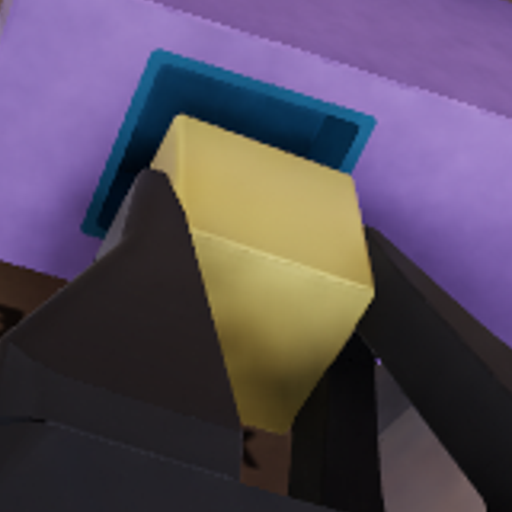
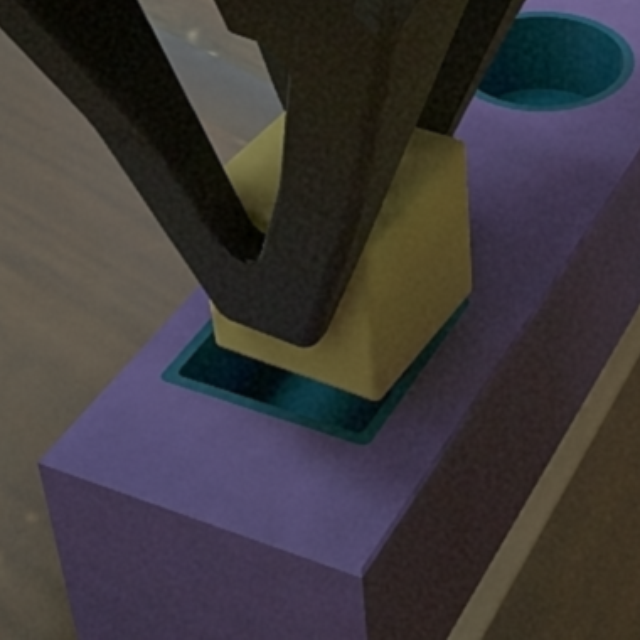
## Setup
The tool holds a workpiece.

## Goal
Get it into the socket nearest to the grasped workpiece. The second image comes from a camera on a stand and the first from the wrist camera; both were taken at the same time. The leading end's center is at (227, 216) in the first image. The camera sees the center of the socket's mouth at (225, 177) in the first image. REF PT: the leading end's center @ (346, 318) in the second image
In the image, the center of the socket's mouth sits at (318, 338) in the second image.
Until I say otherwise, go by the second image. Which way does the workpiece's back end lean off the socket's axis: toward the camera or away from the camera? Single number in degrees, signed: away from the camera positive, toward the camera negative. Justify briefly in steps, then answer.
If it were straight, the workpiece would be seen about 49° from end-on
It's seen about 50° from end-on
Its back end leans 50 - 49 = 1° away from the camera, so its leading end points toward the camera
Answer: 1
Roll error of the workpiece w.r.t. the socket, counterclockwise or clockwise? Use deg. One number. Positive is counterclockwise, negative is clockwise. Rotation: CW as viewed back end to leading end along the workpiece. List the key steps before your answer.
Across its leading end, its midline runs from (268, 292) to (428, 346)
Matched to the socket, that would run from (264, 295) to (431, 342)
So it's rolled about 4° clockwise
Answer: -4
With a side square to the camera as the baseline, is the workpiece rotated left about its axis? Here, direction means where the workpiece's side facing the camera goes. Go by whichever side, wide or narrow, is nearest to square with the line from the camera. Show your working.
Across its leading end, its midline runs from (268, 292) to (428, 346)
Square to the camera, that would run from (251, 328) to (440, 308)
So it's rolled about 36° left
Answer: yes
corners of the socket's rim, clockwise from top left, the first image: (161, 61), (362, 124), (282, 280), (94, 226)
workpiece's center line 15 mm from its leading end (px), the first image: (231, 285)
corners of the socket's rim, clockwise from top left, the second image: (281, 253), (455, 303), (361, 434), (175, 374)
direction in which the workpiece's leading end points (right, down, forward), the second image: [0.02, 0.82, 0.57]
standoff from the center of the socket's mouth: 3.6 mm
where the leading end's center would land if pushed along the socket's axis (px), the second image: (348, 338)
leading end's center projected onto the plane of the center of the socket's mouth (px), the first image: (226, 201)
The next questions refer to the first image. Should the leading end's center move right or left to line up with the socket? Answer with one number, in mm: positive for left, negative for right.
0.1
